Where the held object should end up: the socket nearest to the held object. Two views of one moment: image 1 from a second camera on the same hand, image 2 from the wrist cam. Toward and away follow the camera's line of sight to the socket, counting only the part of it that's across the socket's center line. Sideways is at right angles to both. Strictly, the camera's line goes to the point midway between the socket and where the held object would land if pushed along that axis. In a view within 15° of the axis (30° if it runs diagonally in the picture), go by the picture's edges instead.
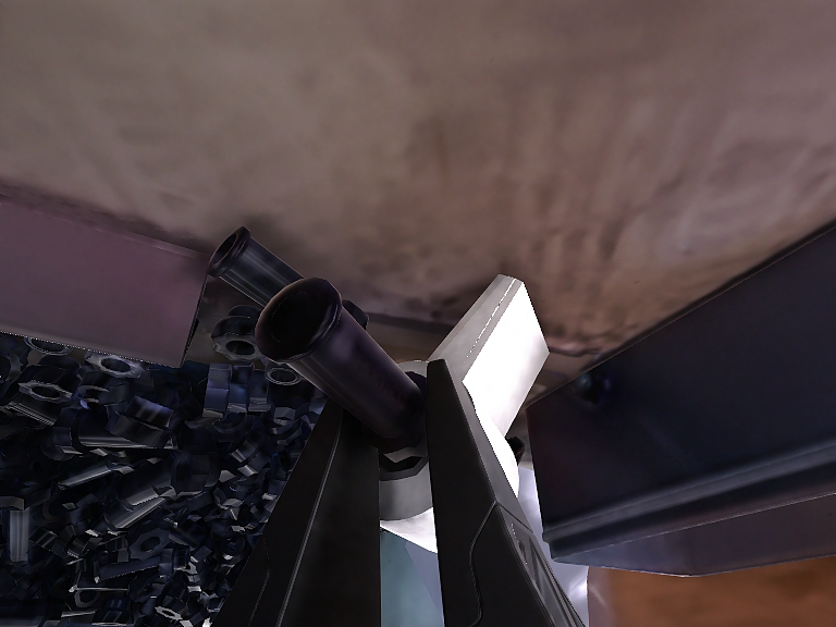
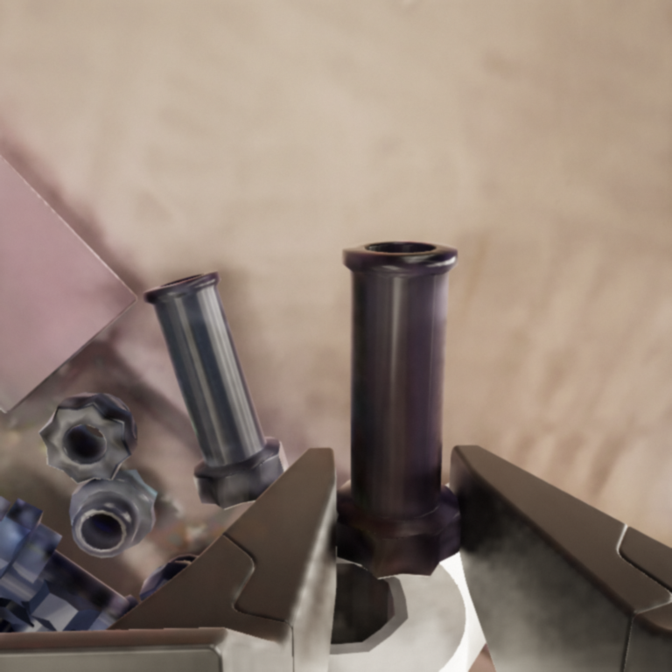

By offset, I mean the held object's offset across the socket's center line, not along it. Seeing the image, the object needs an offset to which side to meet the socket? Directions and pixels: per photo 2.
The left

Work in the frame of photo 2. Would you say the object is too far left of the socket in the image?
No

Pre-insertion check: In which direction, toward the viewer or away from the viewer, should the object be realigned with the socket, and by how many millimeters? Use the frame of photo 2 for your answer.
Away from the viewer, 3 mm

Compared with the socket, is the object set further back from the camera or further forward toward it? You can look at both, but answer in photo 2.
Further forward

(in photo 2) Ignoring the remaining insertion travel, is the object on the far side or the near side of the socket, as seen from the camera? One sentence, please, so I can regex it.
It is on the near side.
